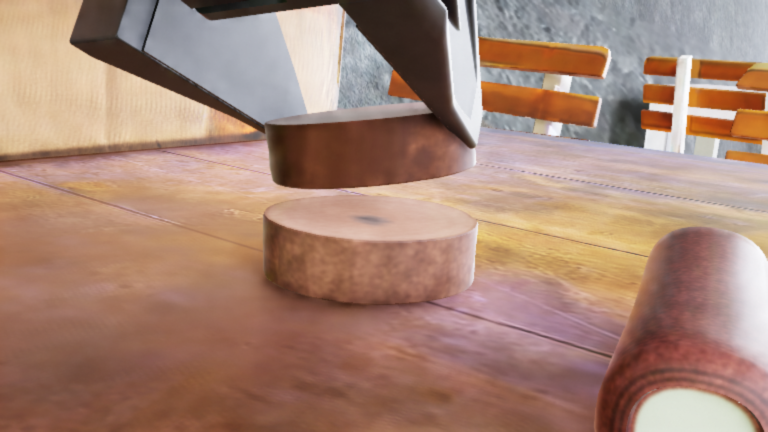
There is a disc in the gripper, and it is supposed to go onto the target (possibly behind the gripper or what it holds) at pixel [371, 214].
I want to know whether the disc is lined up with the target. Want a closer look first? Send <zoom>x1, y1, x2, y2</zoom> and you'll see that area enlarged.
<zoom>170, 0, 540, 370</zoom>
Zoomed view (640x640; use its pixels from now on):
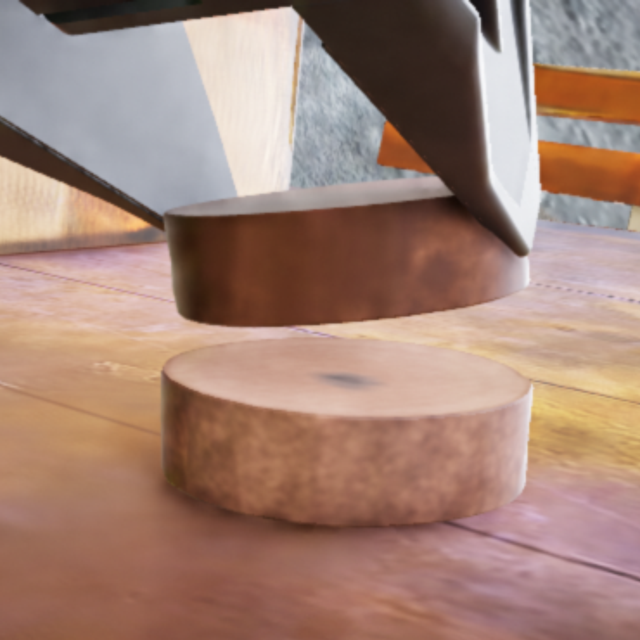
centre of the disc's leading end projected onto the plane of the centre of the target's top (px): [351, 371]
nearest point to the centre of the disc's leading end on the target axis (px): [353, 294]
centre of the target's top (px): [349, 371]
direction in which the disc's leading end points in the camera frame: [0.09, 0.98, 0.20]
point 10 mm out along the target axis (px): [352, 319]

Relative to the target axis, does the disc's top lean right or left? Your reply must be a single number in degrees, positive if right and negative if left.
-8.5
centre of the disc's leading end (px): [356, 294]
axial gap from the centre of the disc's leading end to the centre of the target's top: 15 mm

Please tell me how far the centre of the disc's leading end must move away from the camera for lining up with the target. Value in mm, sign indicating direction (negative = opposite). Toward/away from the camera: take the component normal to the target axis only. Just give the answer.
-1

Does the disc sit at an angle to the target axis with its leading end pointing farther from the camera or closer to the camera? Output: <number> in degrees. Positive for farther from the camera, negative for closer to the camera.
-1.4

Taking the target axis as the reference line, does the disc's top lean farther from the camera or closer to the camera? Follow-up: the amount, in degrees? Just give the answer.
1.4 deg farther
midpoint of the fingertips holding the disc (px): [363, 228]
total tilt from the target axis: 8.6 deg
